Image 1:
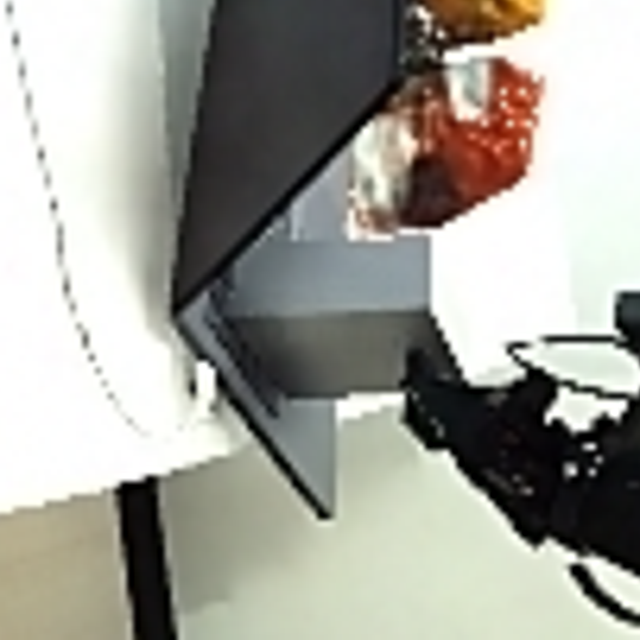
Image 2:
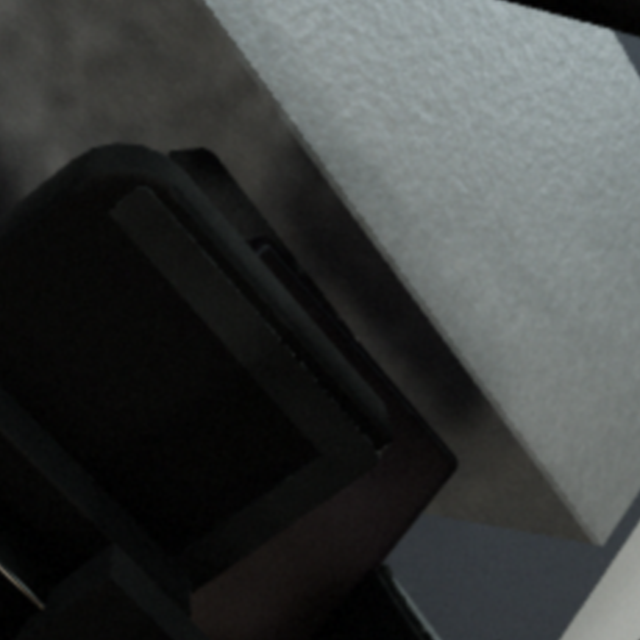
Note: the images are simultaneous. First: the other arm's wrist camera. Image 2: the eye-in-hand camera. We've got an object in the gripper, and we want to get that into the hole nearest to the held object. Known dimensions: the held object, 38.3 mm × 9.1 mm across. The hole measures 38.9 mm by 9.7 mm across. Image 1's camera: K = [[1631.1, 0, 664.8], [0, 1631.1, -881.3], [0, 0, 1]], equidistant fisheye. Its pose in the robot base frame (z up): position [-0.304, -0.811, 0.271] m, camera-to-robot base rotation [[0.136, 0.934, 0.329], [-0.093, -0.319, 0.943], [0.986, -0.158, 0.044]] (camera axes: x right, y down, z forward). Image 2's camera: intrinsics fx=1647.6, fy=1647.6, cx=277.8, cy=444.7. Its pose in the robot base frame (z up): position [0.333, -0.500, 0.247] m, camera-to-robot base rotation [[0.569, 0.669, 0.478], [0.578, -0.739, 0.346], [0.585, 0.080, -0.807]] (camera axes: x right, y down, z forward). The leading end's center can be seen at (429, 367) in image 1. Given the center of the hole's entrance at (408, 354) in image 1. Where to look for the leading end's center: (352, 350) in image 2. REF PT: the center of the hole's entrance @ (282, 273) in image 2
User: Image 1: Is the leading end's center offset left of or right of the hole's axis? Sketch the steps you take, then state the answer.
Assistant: Leading end at (429, 367), hole at (408, 354)
Gap along the axis ≈ 3.1 mm
Pushed straight in, it lands at (429, 362)
Its miss has a component of 20.8 px right
Scale that way ≈ 2.14 px/mm
Offset = 20.8 / 2.14 = 9.7 mm
Final answer: right
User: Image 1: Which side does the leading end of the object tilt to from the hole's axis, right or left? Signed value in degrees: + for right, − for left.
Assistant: 4
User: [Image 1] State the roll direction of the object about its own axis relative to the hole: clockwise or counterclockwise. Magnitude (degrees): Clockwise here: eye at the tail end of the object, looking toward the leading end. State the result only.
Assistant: counterclockwise, 6°
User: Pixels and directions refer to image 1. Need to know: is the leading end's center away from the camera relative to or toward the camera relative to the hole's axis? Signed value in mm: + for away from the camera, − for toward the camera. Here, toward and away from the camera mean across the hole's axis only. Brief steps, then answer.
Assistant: Image 1: leading end at (429, 367), hole at (408, 354)
Image 2: leading end at (352, 350), hole at (282, 273)
Let g be the gap along the axis, d the offset away from image 1's camera, and s the offset to the right in image 1
s ≈ 9.7 mm
In image 1 it looks 6.1 mm out along the axis: 0.88 g + 0.47 d = 6.1
In image 2 it looks 11.9 mm across the axis (right is positive): 0.76 d + 0.65 s = 11.9
Solving: g = 3.0 mm, d = 7.4 mm
Final answer: 7.4
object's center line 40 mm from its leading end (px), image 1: (424, 437)
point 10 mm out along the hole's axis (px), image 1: (408, 371)
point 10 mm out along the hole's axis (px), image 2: (232, 334)
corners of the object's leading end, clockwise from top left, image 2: (231, 233), (268, 229), (467, 463), (425, 458)
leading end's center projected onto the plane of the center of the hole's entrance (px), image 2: (366, 331)
